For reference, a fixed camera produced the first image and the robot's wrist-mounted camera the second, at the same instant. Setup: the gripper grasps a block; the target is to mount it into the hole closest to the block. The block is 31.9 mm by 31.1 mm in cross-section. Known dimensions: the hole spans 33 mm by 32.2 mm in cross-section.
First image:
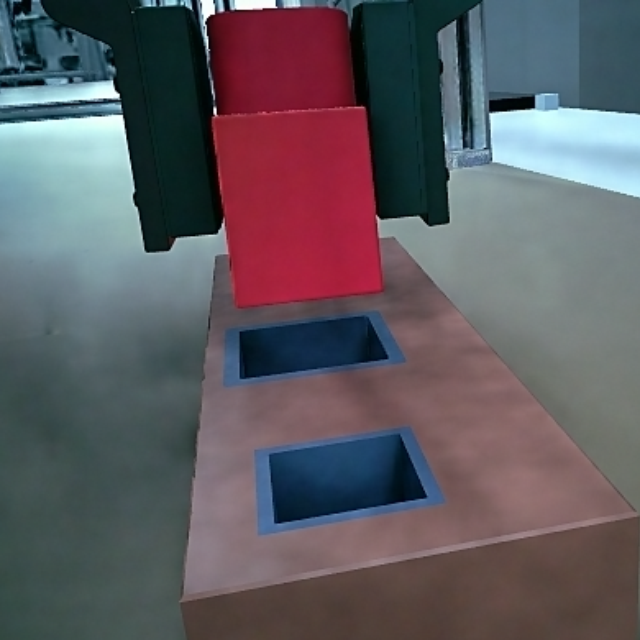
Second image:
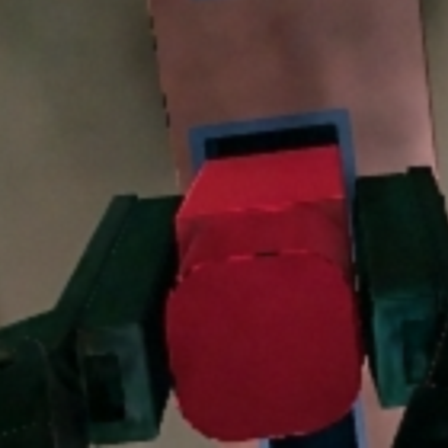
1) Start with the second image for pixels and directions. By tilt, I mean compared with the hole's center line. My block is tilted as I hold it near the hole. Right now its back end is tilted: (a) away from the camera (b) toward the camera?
b

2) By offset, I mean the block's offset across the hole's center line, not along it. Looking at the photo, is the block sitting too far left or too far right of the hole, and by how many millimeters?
Too far right, 1 mm
